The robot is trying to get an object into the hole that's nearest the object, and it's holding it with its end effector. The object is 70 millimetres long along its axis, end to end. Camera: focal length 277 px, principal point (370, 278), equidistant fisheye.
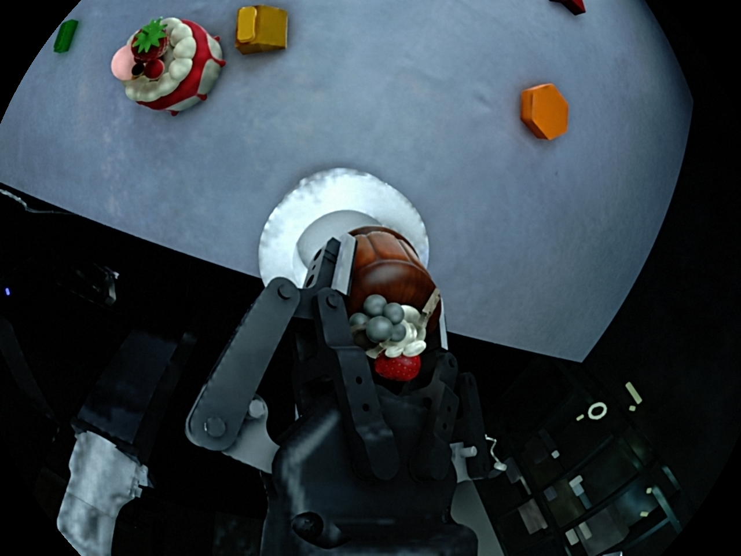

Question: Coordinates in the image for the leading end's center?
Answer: (370, 277)

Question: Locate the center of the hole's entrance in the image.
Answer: (345, 263)

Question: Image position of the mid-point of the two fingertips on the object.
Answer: (386, 279)

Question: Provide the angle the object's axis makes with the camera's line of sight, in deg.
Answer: 28

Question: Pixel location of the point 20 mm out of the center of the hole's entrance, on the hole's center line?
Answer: (348, 278)

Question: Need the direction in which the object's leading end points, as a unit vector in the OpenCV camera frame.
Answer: [-0.22, -0.41, 0.89]

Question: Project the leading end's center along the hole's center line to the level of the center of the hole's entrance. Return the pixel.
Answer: (368, 271)

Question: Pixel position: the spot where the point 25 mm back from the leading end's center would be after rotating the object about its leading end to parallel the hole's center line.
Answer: (378, 298)

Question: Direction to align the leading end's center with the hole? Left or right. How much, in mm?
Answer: 12.1 mm left

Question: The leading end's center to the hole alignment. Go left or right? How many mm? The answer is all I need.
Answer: 12.1 mm left

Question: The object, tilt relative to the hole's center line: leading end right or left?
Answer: Left

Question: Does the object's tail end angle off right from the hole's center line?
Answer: Yes

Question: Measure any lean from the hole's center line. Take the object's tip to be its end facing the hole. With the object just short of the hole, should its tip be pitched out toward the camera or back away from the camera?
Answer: Out toward the camera

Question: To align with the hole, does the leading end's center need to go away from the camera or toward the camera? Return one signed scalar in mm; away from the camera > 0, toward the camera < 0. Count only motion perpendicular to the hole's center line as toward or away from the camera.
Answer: -9.6

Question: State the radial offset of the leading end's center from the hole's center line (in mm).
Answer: 15.5
